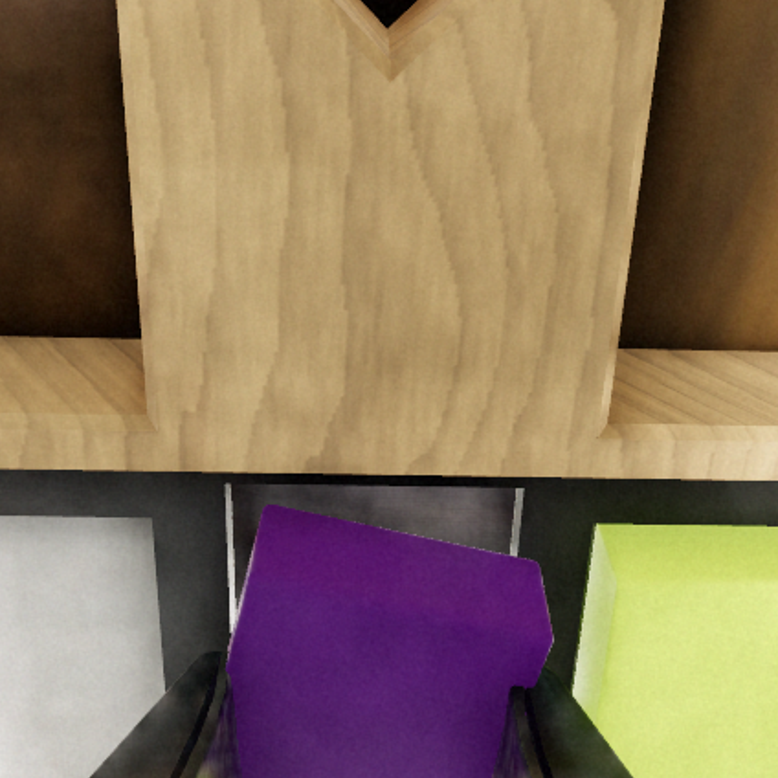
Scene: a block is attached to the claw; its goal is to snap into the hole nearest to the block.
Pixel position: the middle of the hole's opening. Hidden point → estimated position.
(371, 604)
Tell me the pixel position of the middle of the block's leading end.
(370, 636)
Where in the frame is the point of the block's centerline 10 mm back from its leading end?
(367, 713)
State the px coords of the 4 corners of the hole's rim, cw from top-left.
(223, 482), (525, 486), (502, 712), (232, 711)
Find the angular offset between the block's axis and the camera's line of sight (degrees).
42 degrees
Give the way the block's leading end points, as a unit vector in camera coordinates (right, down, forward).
[0.00, -0.42, 0.91]
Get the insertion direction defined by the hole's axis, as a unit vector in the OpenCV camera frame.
[-0.03, -0.41, 0.91]
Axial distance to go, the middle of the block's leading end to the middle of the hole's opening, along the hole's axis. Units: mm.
5 mm
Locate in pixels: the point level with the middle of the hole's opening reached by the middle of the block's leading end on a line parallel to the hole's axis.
(370, 604)
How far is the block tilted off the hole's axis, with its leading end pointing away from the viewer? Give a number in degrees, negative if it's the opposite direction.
-1
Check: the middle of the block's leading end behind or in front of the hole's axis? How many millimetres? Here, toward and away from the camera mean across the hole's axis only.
0 mm
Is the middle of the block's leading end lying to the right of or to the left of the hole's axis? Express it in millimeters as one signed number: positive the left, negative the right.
0
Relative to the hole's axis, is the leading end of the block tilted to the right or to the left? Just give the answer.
Right
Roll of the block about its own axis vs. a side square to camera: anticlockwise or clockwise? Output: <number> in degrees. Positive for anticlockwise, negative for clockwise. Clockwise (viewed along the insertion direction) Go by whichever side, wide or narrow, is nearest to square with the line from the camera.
-12
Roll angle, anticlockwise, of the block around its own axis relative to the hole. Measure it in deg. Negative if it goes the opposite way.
-13
